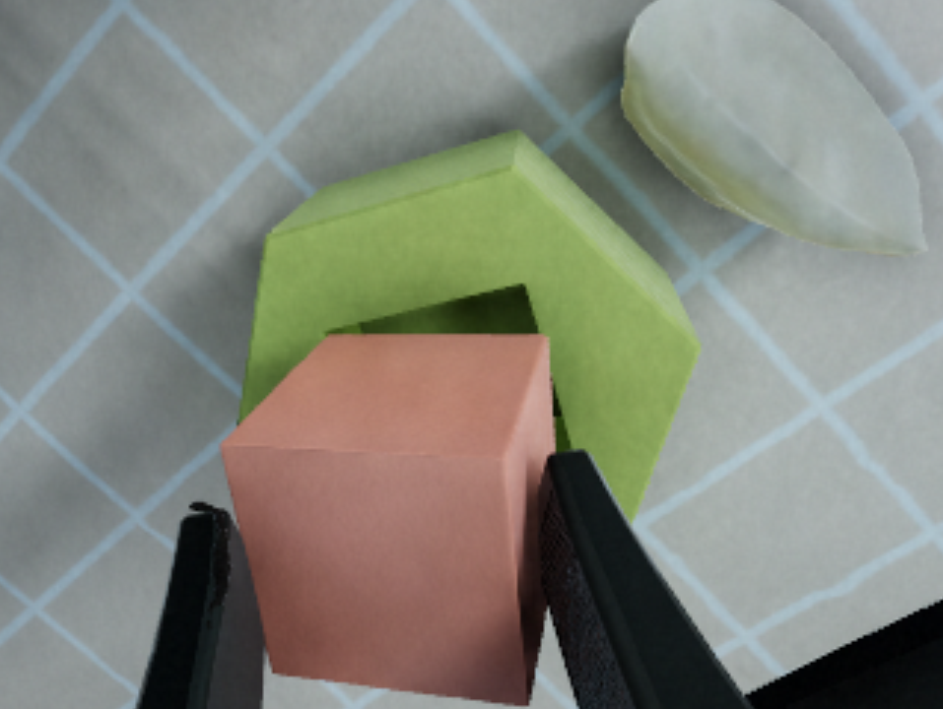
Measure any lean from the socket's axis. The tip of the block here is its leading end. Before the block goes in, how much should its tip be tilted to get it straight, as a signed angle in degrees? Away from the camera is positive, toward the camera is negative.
+2°
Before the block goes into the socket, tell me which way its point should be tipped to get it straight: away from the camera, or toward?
Away
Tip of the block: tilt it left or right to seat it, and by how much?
Left by 8°
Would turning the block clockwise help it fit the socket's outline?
No.
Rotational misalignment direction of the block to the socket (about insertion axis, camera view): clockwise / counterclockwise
clockwise
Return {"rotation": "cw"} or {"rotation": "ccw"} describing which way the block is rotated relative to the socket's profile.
{"rotation": "cw"}
